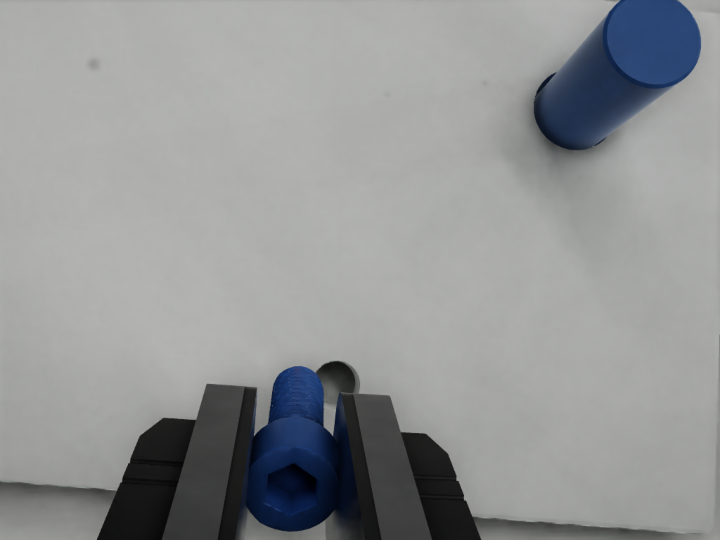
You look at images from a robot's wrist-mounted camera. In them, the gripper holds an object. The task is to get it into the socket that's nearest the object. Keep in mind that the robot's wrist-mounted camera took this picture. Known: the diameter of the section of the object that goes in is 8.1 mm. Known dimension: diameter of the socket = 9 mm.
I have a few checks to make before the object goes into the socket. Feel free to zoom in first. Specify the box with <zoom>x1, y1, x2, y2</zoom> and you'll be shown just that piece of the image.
<zoom>150, 290, 390, 530</zoom>
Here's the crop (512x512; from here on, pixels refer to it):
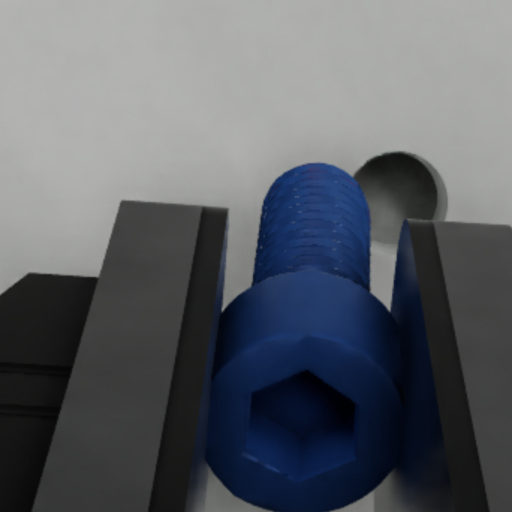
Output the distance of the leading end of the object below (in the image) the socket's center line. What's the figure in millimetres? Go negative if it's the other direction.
-0.2
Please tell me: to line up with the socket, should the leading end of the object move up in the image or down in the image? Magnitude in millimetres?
down, 0.2 mm
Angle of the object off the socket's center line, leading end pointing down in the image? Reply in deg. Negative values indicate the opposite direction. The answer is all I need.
-25
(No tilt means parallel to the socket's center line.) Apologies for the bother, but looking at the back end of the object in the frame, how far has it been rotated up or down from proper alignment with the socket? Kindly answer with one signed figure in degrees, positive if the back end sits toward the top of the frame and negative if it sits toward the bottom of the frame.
-25°
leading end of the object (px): [316, 212]
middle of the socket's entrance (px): [396, 202]
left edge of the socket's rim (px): [345, 202]
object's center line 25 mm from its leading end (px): [303, 398]
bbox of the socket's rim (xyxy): [346, 152, 446, 253]
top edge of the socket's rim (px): [396, 151]
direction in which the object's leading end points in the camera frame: [-0.04, -0.31, 0.95]
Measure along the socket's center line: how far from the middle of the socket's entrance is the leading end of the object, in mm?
Hard to tell from nearly end-on: roughly 18 to 34 mm. A look from the side would settle it.
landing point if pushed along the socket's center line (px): [320, 201]
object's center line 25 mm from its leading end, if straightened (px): [310, 228]
